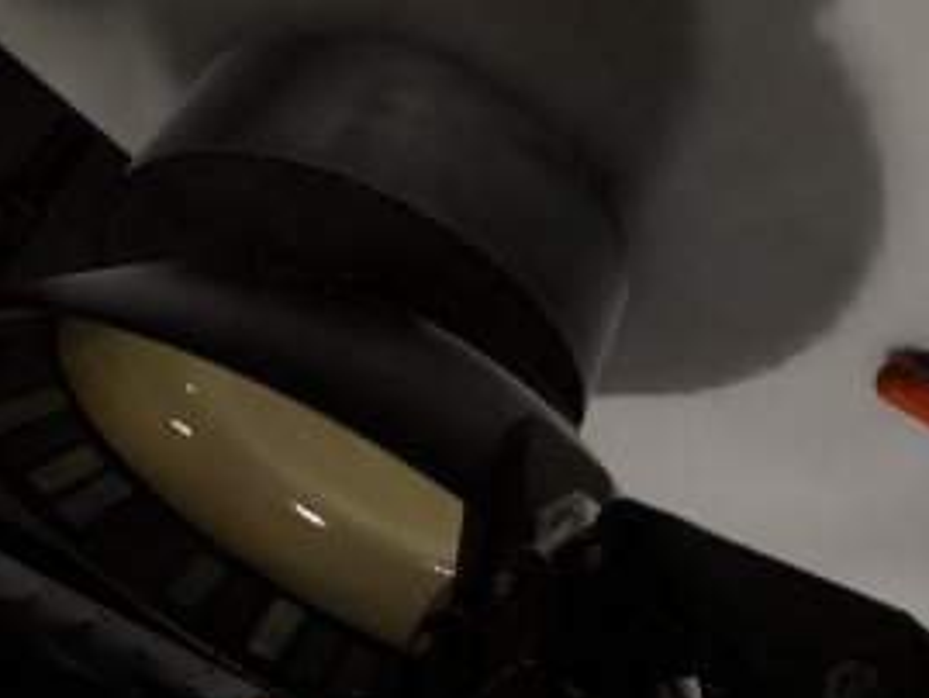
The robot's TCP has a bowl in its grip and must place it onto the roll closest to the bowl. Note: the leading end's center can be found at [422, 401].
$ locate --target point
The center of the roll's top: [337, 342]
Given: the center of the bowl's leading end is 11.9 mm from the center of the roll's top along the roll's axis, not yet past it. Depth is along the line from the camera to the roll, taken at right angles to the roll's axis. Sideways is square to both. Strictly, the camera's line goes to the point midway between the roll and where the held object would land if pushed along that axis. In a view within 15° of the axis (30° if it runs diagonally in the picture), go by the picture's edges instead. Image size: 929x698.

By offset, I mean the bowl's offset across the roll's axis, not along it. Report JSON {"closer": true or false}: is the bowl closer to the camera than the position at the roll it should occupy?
{"closer": true}
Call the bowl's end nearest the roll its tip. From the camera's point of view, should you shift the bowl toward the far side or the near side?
The far side
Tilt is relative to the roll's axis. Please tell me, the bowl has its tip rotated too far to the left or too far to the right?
Too far to the right.
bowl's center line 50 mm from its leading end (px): [325, 561]
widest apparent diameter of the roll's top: 530 px
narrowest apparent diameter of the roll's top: 254 px
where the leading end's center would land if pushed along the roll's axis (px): [438, 366]
